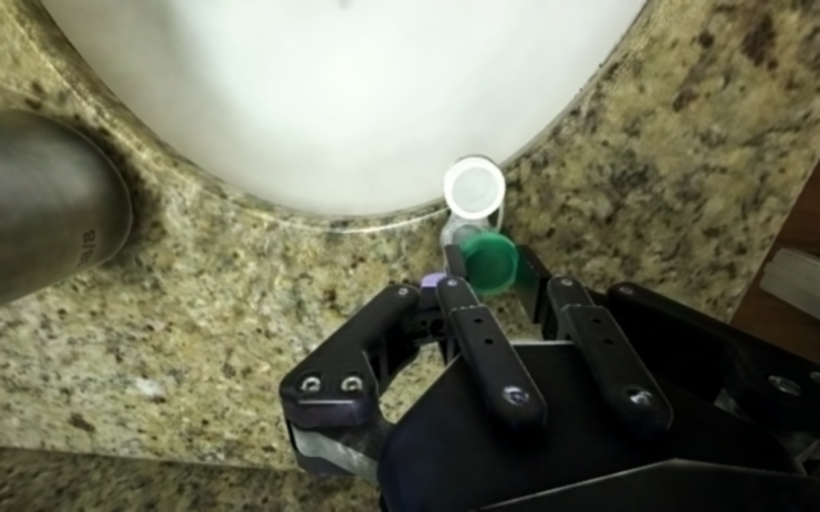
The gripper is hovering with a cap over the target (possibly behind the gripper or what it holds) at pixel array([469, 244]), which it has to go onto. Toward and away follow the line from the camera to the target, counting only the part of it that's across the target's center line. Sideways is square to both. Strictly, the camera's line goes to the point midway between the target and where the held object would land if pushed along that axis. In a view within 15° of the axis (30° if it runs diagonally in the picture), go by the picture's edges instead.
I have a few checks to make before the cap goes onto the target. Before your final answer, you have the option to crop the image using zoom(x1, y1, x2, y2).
zoom(410, 200, 540, 330)
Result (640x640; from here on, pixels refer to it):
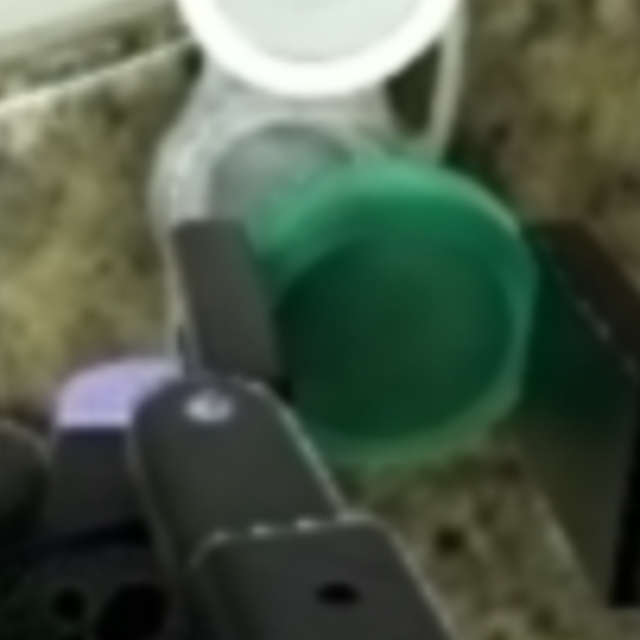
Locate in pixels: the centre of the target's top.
[293, 220]
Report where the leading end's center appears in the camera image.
[372, 294]
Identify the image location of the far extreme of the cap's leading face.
[417, 410]
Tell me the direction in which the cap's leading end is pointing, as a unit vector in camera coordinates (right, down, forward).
[0.02, -0.48, 0.88]
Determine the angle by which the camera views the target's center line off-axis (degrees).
23
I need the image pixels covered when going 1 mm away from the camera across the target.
8.2
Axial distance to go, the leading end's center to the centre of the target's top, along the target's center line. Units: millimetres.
19.4 mm
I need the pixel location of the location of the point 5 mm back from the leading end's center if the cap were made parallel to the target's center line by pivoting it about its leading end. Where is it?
[381, 314]
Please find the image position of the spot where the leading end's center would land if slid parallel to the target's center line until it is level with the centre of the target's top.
[342, 223]
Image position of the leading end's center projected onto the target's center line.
[318, 290]
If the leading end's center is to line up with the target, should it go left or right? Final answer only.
Left
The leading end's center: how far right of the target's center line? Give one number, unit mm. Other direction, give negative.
+4.9
